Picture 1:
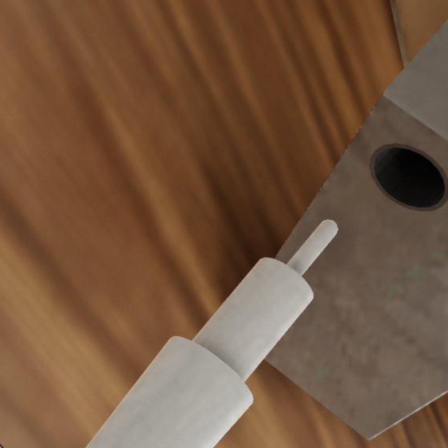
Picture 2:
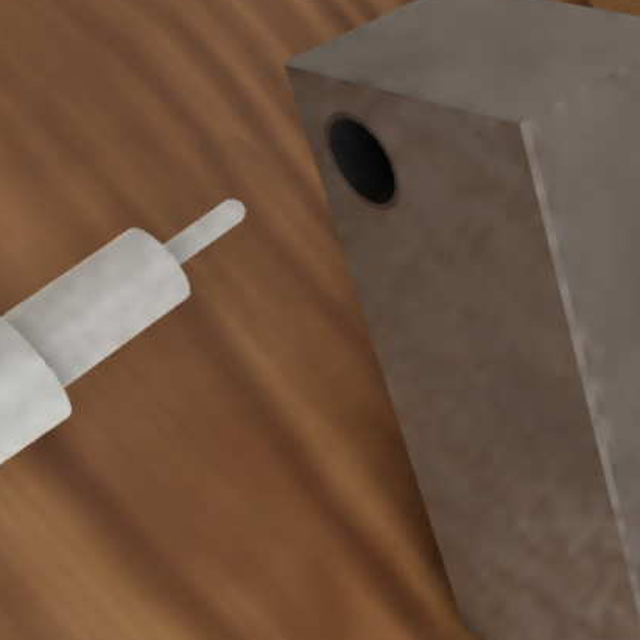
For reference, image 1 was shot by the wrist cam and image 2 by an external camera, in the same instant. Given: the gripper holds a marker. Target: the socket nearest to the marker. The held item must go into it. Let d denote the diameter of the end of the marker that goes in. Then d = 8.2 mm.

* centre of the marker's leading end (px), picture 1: (333, 222)
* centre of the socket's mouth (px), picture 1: (408, 178)
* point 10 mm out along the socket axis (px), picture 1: (365, 229)
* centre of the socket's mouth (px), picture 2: (361, 161)
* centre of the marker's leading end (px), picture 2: (241, 204)
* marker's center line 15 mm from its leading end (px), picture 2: (115, 293)
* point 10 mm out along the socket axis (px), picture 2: (282, 204)
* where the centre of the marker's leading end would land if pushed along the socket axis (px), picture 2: (339, 153)
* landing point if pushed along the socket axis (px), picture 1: (386, 160)

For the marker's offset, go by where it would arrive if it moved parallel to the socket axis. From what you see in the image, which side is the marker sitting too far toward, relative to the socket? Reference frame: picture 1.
The left

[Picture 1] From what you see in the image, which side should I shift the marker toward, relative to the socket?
The right

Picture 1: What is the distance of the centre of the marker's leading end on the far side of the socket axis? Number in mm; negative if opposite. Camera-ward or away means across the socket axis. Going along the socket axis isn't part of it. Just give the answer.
-0.2

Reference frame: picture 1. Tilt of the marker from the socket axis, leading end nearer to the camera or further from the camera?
nearer

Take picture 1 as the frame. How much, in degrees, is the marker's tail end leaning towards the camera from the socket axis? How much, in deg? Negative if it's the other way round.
-7
